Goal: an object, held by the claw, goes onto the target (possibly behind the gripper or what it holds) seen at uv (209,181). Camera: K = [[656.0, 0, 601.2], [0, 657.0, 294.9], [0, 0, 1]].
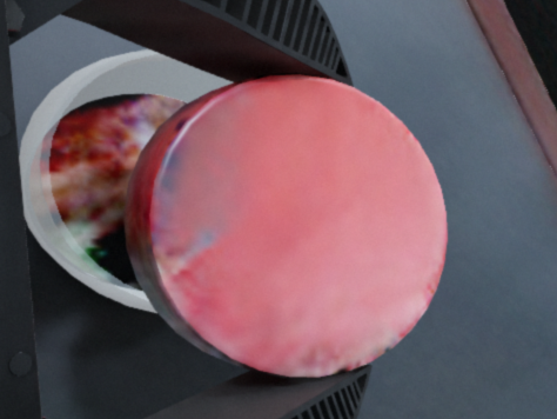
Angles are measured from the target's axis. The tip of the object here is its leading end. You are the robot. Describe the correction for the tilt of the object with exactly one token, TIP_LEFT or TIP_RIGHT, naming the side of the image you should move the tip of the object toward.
TIP_RIGHT

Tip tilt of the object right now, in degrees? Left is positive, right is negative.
+8°

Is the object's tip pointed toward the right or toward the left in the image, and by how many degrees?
Toward the left, 8°

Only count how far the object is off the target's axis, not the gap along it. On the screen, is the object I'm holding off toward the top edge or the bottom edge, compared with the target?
bottom

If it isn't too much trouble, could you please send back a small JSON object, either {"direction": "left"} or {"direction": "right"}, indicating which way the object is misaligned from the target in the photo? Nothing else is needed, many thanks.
{"direction": "right"}

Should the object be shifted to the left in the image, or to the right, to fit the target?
It should be shifted to the left.

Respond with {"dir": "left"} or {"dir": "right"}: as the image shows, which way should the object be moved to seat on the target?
{"dir": "left"}
